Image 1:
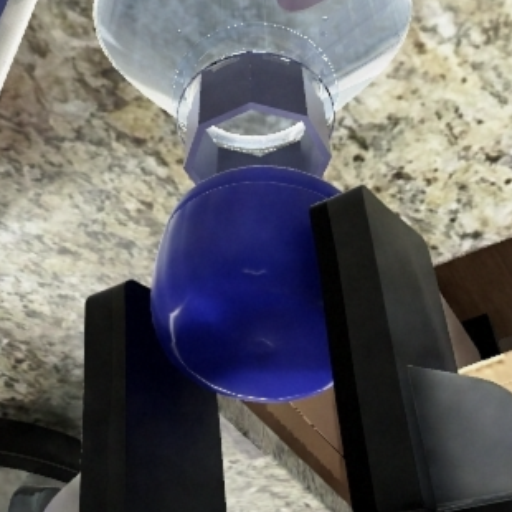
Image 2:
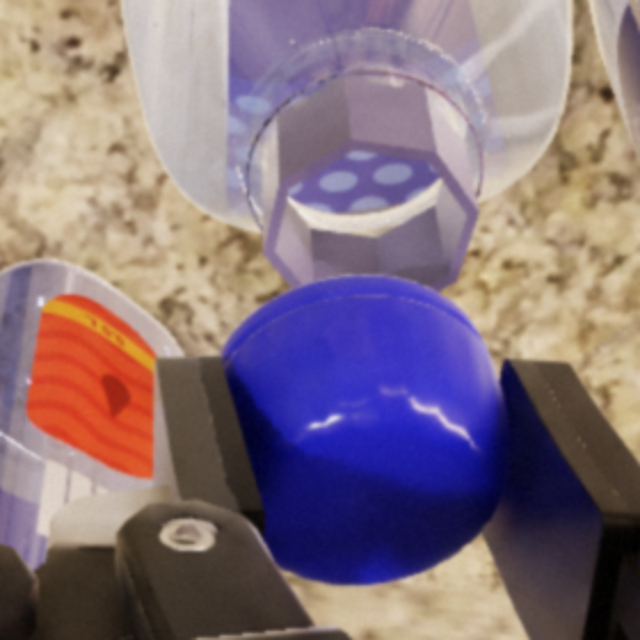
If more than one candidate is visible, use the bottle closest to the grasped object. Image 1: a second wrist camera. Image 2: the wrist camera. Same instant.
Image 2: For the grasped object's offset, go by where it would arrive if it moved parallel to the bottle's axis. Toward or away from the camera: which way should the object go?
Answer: Toward the camera

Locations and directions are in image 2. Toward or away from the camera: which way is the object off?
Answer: Away from the camera

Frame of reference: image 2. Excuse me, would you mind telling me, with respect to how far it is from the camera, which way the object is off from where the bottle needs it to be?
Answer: Too far from the camera

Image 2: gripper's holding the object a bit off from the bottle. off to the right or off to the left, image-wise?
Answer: to the left

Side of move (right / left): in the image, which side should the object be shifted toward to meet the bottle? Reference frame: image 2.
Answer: Right

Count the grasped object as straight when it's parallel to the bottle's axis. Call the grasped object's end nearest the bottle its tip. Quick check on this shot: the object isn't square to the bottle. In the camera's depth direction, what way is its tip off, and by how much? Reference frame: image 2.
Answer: Toward the camera, 5°

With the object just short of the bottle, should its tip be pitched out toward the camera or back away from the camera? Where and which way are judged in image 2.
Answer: Back away from the camera

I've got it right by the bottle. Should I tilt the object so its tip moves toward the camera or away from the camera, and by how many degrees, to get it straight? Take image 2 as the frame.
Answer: Tip away from the camera, 5°

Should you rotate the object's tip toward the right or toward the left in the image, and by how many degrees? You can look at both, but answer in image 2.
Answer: Toward the right, 4°
